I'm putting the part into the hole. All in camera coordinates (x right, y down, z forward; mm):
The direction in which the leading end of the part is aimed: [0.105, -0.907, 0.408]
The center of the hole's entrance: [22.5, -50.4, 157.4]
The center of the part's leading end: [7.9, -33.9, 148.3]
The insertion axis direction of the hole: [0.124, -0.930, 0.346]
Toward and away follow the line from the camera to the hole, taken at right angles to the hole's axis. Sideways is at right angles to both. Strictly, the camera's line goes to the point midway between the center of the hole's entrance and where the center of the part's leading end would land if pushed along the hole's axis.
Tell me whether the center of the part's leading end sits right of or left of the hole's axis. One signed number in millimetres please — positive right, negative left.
-12
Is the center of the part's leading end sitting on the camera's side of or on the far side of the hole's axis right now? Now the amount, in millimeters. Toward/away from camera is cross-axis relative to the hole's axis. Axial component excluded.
camera's side, 3 mm
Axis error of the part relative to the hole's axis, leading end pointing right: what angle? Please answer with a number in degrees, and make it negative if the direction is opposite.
-1
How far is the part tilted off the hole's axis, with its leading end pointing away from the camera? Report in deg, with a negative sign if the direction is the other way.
4
